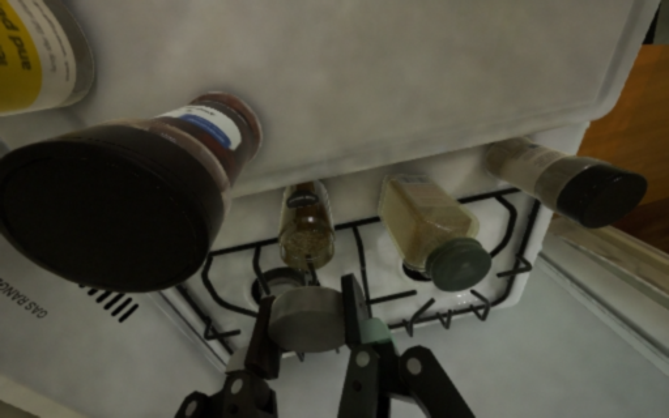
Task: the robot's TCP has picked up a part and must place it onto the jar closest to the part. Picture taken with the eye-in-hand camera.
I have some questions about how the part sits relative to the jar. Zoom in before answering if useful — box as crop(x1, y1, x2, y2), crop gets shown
crop(230, 170, 410, 350)
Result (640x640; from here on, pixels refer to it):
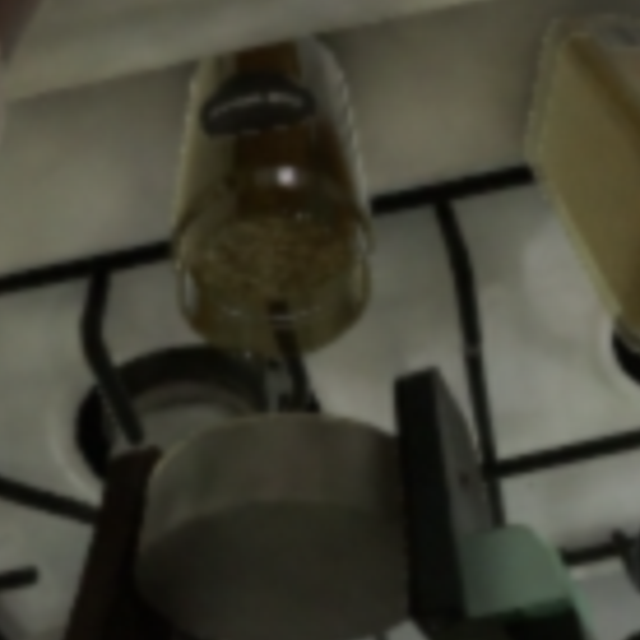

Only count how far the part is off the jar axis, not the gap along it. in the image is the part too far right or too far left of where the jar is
too far right

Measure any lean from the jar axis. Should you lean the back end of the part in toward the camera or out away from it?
toward

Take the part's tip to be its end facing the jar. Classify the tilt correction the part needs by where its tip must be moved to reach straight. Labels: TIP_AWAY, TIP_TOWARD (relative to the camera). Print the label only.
TIP_AWAY

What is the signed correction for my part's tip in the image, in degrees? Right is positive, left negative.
-5°

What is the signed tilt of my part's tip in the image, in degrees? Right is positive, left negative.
5°

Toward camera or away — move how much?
4 mm toward the camera.

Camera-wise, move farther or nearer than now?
Nearer

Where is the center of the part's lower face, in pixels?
(293, 497)

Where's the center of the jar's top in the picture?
(275, 290)

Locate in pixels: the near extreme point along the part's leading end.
(289, 409)

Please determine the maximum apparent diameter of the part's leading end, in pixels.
289 px

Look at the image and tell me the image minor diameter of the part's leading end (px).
158 px

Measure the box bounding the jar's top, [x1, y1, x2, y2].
[176, 211, 372, 360]

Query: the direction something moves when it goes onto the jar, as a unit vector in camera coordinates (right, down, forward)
[-0.12, -0.51, 0.85]

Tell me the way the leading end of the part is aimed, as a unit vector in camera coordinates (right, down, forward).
[-0.04, -0.59, 0.81]

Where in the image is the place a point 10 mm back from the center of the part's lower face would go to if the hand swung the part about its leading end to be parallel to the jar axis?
(296, 557)

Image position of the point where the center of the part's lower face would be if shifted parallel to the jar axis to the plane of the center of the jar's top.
(285, 306)
